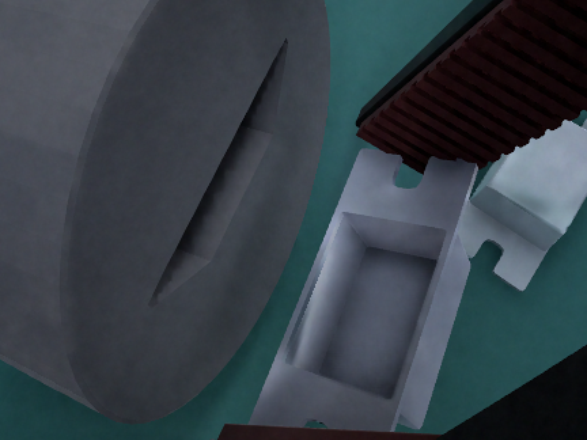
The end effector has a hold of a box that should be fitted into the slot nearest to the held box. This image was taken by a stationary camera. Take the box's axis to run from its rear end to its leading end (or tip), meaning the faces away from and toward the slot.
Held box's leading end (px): (319, 295)
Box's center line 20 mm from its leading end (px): (415, 323)
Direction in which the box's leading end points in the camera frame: [-0.79, -0.09, 0.61]
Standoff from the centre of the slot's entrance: 0.0215 m
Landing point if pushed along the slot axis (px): (225, 260)
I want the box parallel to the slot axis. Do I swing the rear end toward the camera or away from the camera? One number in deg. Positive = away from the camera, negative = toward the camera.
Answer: 11
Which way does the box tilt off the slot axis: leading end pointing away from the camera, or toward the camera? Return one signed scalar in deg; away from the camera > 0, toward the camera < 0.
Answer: 11
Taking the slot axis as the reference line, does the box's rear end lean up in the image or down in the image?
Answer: Up
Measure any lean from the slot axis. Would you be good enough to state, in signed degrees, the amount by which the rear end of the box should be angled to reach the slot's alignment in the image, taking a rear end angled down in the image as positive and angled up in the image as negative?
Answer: +5°
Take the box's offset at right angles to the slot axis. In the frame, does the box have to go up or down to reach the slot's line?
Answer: It has to go up in the frame.
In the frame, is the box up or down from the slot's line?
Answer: It's down from the line in the frame.
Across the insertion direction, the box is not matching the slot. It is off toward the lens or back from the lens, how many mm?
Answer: Back from the lens, 9.1 mm.
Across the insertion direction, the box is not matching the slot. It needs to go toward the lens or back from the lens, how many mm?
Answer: Toward the lens, 9.1 mm.
